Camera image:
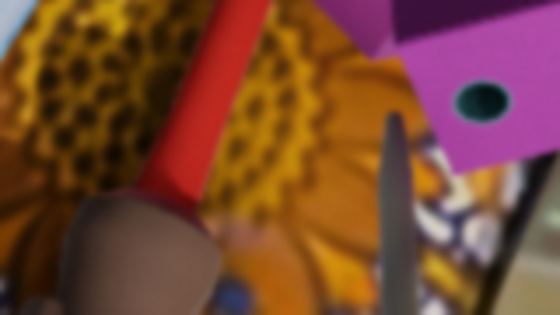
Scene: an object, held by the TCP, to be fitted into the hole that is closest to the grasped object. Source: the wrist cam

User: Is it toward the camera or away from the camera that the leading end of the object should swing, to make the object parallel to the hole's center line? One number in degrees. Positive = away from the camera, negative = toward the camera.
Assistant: -10
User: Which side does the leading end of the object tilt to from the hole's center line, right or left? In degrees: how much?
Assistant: 1° right
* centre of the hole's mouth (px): (482,102)
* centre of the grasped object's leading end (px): (394,113)
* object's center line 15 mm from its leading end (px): (396,195)
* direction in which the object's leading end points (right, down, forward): [0.00, -0.42, 0.91]
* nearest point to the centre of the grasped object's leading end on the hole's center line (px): (483,108)
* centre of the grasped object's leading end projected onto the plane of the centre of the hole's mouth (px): (394,106)
